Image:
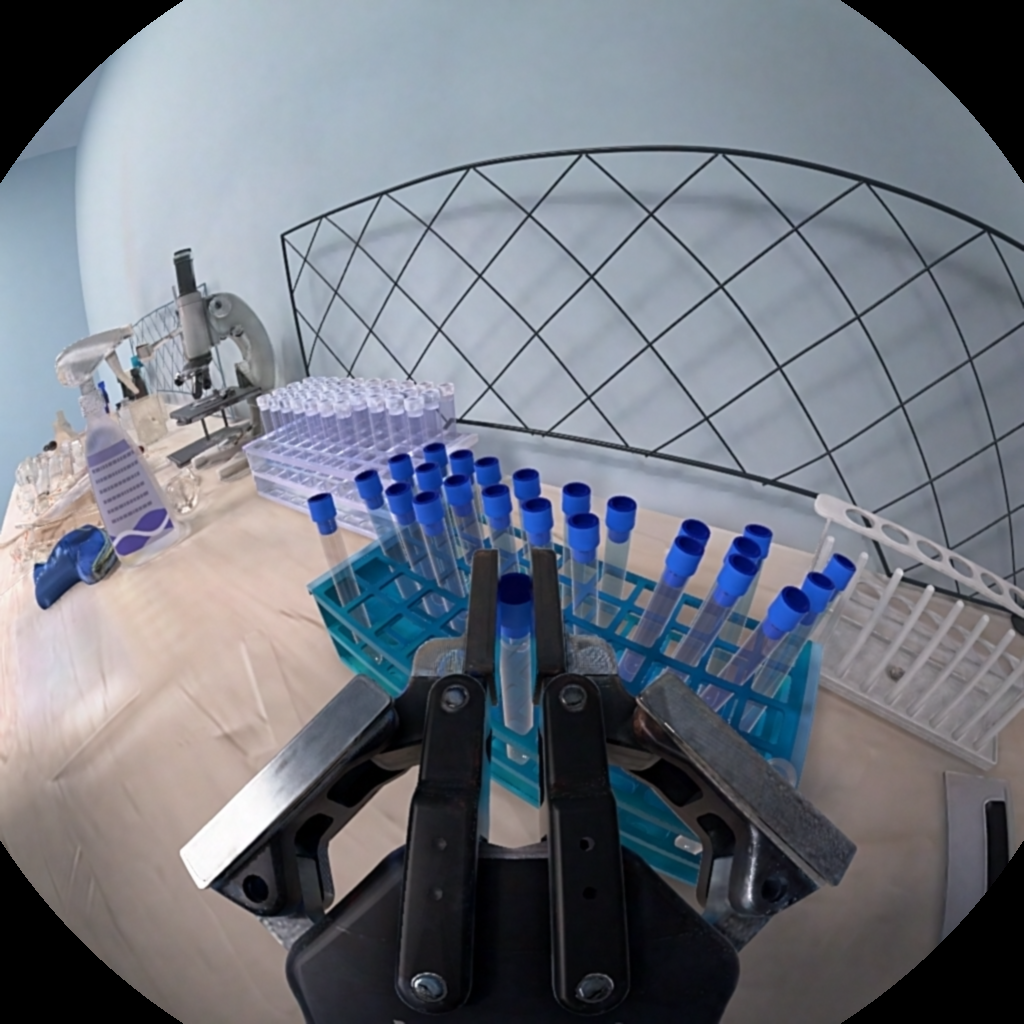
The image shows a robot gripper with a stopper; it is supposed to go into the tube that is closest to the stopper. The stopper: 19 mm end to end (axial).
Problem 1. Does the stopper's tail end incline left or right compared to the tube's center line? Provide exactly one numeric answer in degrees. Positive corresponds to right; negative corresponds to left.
0
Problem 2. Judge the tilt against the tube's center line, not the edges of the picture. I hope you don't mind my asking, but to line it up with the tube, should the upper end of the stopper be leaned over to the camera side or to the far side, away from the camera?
Far side
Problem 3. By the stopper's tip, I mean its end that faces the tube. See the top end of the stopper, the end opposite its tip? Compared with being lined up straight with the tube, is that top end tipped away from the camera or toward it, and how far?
Toward the camera, 3 degrees.
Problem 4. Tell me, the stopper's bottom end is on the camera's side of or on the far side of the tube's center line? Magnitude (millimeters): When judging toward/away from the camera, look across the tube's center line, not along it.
0.1 mm to the camera's side
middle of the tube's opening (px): [515, 633]
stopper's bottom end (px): [515, 628]
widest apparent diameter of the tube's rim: 31 px
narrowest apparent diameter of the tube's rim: 23 px
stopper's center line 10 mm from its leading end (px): [515, 607]
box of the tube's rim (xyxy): [500, 622, 531, 645]
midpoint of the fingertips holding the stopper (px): [514, 569]
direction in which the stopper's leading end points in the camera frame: [0.02, 0.81, 0.58]
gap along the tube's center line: 2.7 mm
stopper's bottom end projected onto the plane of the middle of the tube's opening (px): [516, 633]
